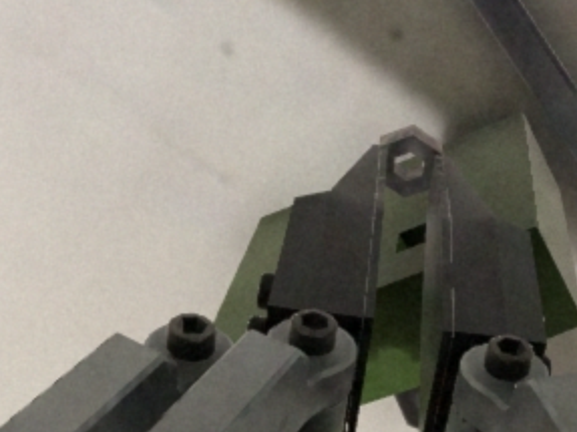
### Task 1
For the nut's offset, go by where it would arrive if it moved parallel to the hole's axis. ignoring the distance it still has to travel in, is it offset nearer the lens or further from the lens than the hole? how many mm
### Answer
further from the lens, 2 mm
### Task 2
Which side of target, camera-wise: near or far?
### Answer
Far.
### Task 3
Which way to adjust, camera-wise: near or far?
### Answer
Near.
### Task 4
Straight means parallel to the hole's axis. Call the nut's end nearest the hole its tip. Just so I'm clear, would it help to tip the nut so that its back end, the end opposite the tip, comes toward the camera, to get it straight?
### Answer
No
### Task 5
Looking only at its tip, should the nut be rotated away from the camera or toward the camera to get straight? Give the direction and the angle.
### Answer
Toward the camera, 7°
